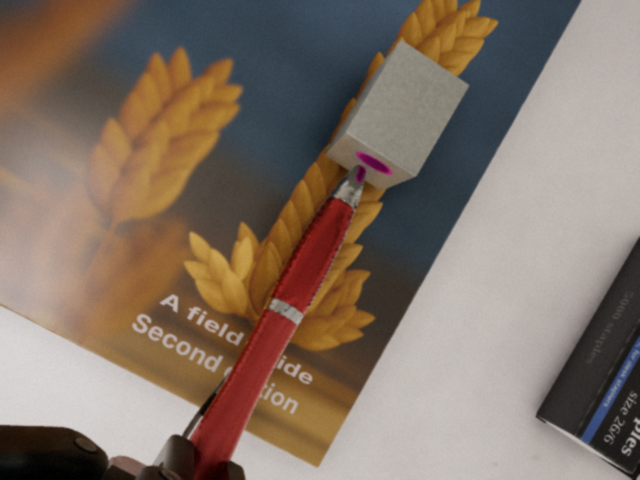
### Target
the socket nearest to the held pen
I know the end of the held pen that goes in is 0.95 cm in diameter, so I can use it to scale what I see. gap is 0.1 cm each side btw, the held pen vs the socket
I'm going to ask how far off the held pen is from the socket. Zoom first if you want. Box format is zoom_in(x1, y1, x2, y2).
zoom_in(260, 100, 430, 270)
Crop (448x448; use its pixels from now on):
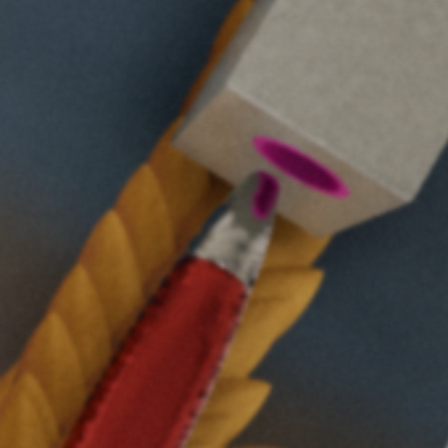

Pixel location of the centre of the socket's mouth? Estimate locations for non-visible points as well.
(300, 167)

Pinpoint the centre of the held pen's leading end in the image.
(266, 179)

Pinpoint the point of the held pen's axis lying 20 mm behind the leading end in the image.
(196, 310)

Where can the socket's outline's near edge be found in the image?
(306, 157)

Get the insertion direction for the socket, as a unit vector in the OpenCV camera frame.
[0.51, -0.86, 0.09]

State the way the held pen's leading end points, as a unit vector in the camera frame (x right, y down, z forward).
[0.45, -0.84, 0.31]

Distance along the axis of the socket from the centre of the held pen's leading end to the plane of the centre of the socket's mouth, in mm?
3.1 mm

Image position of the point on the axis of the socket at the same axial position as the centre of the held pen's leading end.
(287, 188)

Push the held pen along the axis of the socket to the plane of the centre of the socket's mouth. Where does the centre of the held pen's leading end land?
(278, 158)

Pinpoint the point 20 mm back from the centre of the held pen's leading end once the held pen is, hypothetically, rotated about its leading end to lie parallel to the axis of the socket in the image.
(185, 314)

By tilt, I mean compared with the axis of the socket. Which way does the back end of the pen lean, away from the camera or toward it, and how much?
Toward the camera, 13 degrees.

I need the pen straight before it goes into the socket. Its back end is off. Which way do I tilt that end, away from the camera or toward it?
Away from the camera.

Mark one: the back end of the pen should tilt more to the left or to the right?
left

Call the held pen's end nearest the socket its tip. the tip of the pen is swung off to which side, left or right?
left

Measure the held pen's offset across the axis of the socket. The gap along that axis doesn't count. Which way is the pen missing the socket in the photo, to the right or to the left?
It's missing it to the left.

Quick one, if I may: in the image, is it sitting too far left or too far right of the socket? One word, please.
left

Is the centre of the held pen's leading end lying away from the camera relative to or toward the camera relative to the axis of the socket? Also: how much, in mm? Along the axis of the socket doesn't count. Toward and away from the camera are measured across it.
Away, 1.7 mm

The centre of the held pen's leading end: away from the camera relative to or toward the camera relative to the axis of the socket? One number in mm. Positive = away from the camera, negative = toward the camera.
1.7
